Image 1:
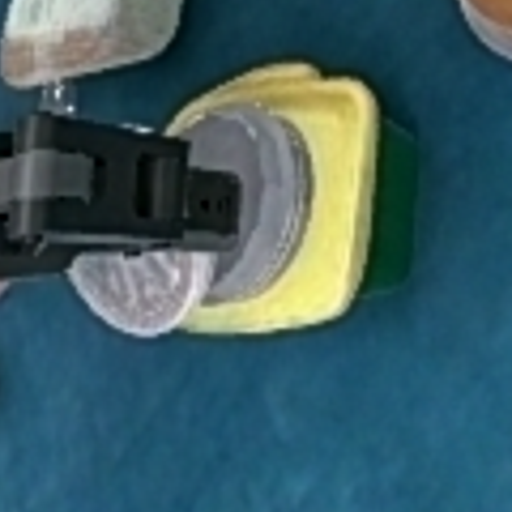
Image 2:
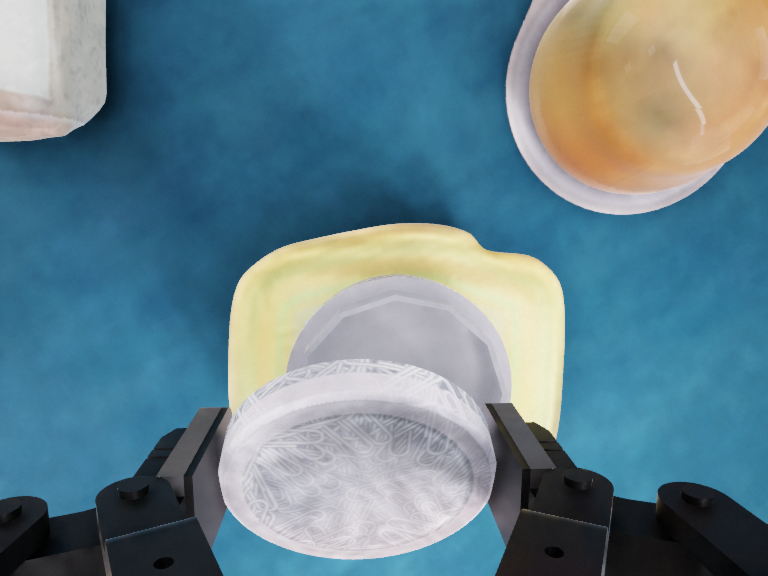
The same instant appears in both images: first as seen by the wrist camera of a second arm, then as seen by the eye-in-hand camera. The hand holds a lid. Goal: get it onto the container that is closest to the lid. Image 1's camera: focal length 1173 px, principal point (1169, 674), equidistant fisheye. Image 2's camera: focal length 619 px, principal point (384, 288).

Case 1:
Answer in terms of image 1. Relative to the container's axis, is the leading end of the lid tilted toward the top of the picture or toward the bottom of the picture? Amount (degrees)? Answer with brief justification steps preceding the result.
Leading end at (141, 226)
10 mm back along its center line: (119, 241)
If it were straight, that would be at (117, 224)
The difference has a component of 16.4 px toward the bottom of the picture
At about 3.58 px/mm, that's 16.4 / 3.58 = 4.6 mm
Its back end leans asin(4.6 / 10) = 27° that way, so its leading end points toward the top of the picture
So: 27 degrees up

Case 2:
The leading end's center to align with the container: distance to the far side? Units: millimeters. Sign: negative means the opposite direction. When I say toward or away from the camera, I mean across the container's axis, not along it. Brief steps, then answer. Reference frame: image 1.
Image 1: leading end at (141, 226), container at (202, 200)
Image 2: leading end at (358, 453), container at (401, 400)
Let g be the gap along the axis, d the offset away from image 1's camera, and s the offset downward in image 1
s ≈ 9.0 mm
In image 1 it looks 18.0 mm out along the axis: 0.72 g + 0.7 d - 0.01 s = 18.0
In image 2 it looks -12.1 mm across the axis (right is positive): -0.94 d - 0.34 s = -12.1
Solving: g = 15.8 mm, d = 9.6 mm
So: -9.6
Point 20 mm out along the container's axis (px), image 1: (157, 195)
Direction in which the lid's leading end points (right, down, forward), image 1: [-0.01, -0.67, 0.74]
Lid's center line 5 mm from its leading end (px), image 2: (358, 471)
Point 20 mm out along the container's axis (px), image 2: (406, 431)
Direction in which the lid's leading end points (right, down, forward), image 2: [-0.04, -0.61, 0.79]
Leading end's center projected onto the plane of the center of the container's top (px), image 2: (358, 427)
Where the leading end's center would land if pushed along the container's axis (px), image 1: (176, 228)

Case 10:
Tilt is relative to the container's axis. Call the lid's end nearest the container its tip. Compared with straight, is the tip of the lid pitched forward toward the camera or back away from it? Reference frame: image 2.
The tip is pitched forward toward the camera.
